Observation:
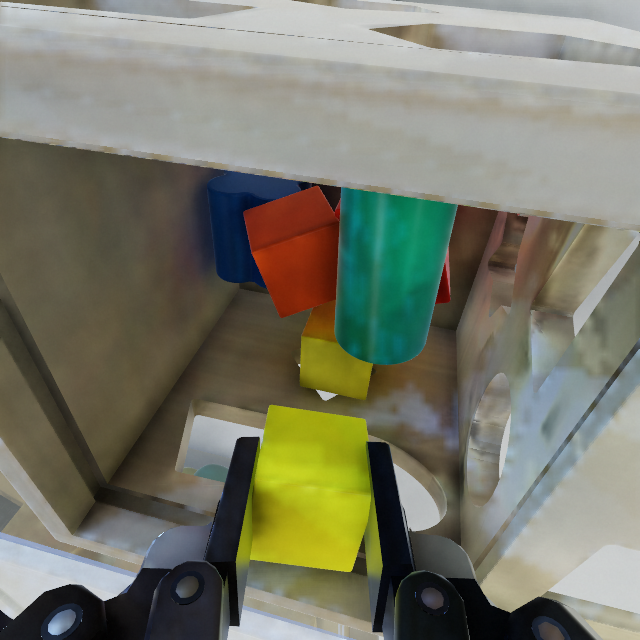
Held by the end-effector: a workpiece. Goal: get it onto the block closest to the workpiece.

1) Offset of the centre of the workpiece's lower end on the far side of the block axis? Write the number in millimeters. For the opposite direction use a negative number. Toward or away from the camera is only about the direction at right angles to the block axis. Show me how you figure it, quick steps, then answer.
Leading end at (310, 447), block at (334, 370)
Gap along the axis ≈ 40.4 mm
Pushed straight on, it lands at (335, 360)
Its miss has a component of 9.2 px closer to the camera
Scale that way ≈ 1.77 px/mm
Offset = 9.2 / 1.77 = 5.2 mm
Answer: -5.2

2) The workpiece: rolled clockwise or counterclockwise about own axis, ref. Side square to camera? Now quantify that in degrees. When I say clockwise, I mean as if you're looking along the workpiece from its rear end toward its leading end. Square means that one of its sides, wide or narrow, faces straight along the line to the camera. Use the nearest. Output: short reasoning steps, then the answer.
Across its leading end, its midline runs from (263, 441) to (356, 454)
Square to the camera, that would run from (263, 445) to (356, 449)
So it's rolled about 7° clockwise
Answer: 7° clockwise

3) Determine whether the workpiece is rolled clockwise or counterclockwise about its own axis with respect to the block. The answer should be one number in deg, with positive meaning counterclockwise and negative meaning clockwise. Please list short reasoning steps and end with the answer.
Across its leading end, its midline runs from (263, 441) to (356, 454)
Matched to the block, that would run from (263, 444) to (356, 451)
So it's rolled about 5° clockwise
Answer: -5

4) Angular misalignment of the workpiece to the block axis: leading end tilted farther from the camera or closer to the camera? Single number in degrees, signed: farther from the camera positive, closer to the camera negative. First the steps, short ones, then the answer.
If it were straight, the workpiece would be seen about 57° from end-on
It's seen about 42° from end-on
Its rear end leans 57 - 42 = 15° closer to the camera, so its leading end points farther from the camera
Answer: 15

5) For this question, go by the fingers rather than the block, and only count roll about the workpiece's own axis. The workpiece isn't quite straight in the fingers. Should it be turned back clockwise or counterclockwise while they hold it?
It should be turned back counterclockwise, 7 degrees.

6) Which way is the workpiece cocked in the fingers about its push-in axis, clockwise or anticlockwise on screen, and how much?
clockwise, 7°

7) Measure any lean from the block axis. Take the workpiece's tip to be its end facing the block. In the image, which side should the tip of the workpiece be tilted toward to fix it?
Right

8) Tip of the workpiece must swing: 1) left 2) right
2

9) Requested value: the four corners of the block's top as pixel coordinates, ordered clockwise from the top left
(300, 335), (375, 350), (365, 401), (298, 386)

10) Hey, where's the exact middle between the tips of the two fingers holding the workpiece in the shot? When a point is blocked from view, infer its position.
(311, 466)

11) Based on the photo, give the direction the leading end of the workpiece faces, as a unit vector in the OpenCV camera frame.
[0.01, -0.43, 0.90]

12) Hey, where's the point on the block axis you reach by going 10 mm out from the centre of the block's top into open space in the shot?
(329, 388)

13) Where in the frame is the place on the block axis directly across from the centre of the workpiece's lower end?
(309, 457)
